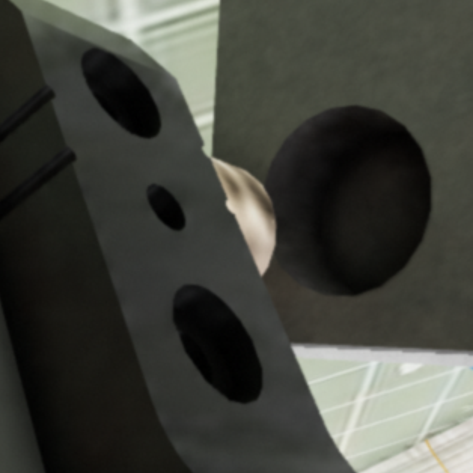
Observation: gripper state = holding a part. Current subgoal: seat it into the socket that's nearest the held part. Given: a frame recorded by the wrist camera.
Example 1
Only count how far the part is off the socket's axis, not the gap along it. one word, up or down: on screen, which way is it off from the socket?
down
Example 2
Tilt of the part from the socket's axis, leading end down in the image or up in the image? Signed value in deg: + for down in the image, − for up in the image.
2
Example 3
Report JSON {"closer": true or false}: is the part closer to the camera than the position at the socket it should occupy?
{"closer": false}
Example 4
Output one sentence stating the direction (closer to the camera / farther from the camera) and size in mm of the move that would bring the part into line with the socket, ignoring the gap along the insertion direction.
Move it 8.1 mm closer to the camera.
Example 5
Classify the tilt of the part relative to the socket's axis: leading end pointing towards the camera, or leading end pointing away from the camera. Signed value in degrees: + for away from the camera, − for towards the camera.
0
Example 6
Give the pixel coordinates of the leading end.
(220, 236)
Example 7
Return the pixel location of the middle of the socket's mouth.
(341, 198)
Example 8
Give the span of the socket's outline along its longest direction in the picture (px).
193
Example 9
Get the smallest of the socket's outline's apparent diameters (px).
167
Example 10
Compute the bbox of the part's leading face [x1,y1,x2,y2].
[166, 168, 279, 307]
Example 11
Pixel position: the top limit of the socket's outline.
(366, 106)
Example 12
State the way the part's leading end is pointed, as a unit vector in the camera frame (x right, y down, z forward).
[0.68, 0.30, 0.67]
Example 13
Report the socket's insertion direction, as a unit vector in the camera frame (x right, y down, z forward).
[0.69, 0.28, 0.67]
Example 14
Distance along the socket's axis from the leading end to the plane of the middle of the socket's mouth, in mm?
6.1 mm
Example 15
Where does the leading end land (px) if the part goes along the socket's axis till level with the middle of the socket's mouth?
(257, 245)
